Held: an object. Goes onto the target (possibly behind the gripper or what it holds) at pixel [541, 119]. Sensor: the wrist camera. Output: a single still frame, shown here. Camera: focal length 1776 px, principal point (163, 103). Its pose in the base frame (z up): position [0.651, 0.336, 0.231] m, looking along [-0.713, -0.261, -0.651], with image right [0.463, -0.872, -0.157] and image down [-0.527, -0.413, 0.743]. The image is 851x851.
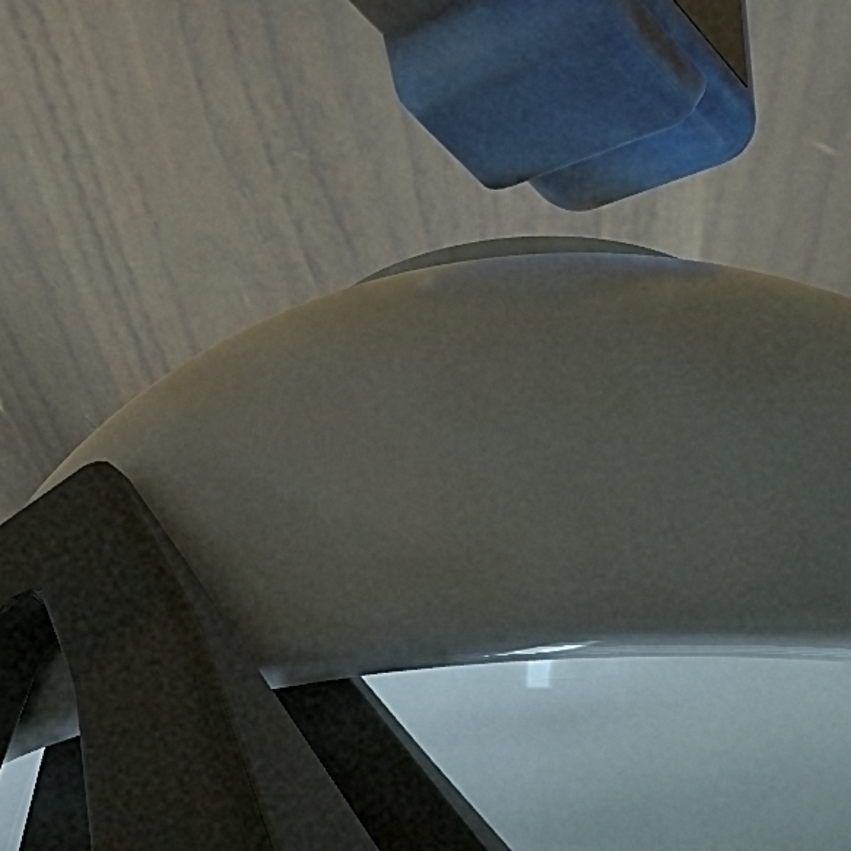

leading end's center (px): (521, 361)
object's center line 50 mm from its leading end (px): (564, 772)
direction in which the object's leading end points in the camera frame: [0.03, -0.78, 0.62]
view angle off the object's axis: 60.0 degrees
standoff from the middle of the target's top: 31.5 mm
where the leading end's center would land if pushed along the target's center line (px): (527, 165)
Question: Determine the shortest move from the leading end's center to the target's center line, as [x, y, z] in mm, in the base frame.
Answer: [8.7, 4.2, 0.0]
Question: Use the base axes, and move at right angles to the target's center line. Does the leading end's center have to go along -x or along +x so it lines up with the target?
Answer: +x
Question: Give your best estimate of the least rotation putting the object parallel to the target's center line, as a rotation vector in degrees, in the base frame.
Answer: [-8, -1, 0]
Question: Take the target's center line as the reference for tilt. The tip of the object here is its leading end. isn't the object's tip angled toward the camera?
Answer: yes
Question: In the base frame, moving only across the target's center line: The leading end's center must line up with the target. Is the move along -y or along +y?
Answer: +y
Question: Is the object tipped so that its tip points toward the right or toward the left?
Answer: Its tip points toward the left.
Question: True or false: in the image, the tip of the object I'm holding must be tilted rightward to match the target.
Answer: True
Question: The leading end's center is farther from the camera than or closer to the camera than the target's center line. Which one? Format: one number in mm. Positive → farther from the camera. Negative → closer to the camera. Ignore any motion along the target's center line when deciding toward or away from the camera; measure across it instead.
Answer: 9.5
